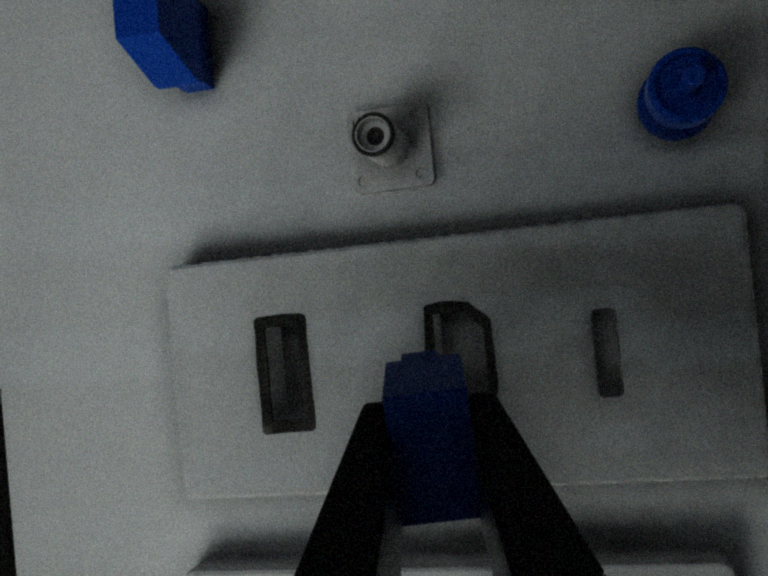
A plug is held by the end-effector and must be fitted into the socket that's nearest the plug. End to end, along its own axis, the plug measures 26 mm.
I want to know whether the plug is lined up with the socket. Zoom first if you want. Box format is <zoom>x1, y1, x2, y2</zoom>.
<zoom>290, 250, 540, 500</zoom>
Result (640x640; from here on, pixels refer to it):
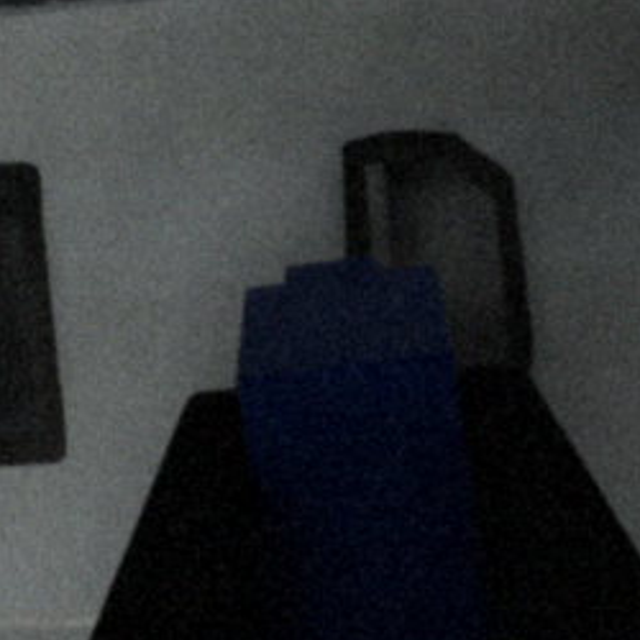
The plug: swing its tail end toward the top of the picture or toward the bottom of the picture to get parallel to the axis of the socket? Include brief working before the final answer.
Leading end at [358, 370]
20 mm back along its center line: [365, 490]
If it were straight, that would be at [304, 416]
The difference has a component of 74.7 px toward the bottom of the picture
At about 16.44 px/mm, that's 74.7 / 16.44 = 4.5 mm
Its tail end leans asin(4.5 / 20) = 13° that way, so its leading end points toward the top of the picture
Answer: Up
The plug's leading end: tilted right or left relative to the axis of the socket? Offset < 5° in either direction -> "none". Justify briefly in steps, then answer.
Leading end at [358, 370]
20 mm back along its center line: [365, 490]
If it were straight, that would be at [304, 416]
The difference has a component of 58.4 px right
At about 16.23 px/mm, that's 58.4 / 16.23 = 3.6 mm
Its tail end leans asin(3.6 / 20) = 10° that way, so its leading end points left
Answer: Left
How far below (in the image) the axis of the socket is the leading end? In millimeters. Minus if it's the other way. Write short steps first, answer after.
Leading end at [358, 370], socket at [433, 277]
Gap along the axis ≈ 13.1 mm
Pushed straight in, it lands at [386, 346]
Its miss has a component of 69.7 px toward the bottom of the picture
Scale that way ≈ 12.98 px/mm
Offset = 69.7 / 12.98 = 5.4 mm
Answer: 5.4
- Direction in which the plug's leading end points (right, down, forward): [0.04, -0.23, 0.97]
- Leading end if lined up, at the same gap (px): [410, 295]
